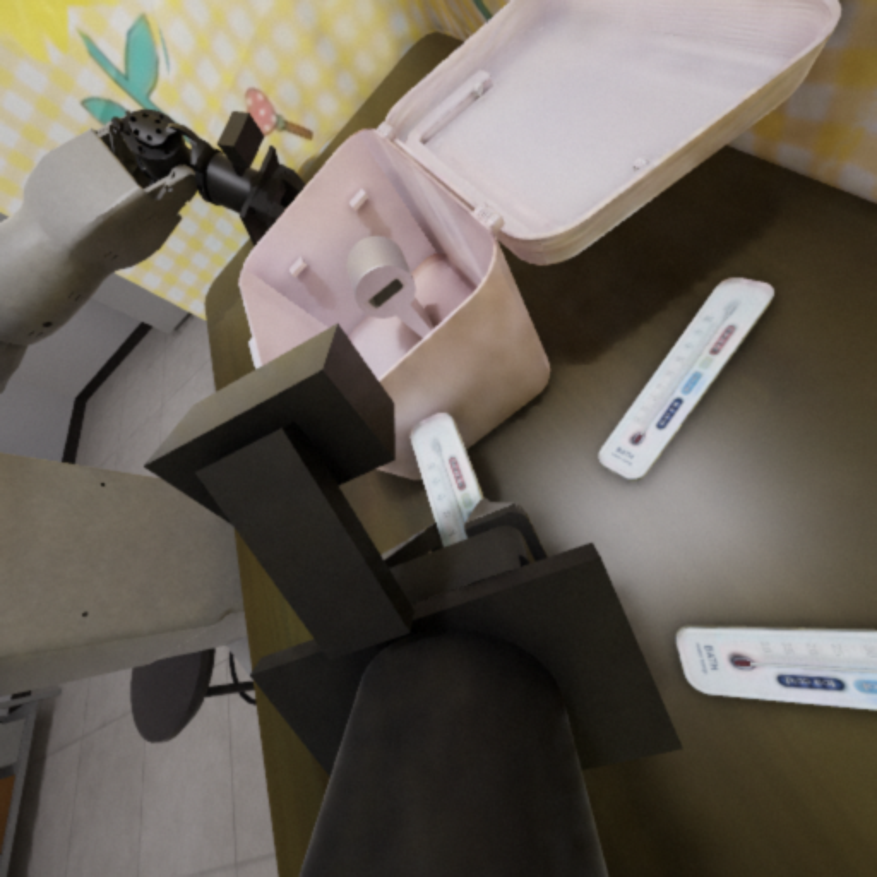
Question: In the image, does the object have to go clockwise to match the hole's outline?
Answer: No.

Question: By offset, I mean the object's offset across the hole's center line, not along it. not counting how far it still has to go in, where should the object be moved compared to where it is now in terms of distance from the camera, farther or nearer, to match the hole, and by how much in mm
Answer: nearer, 2.8 mm
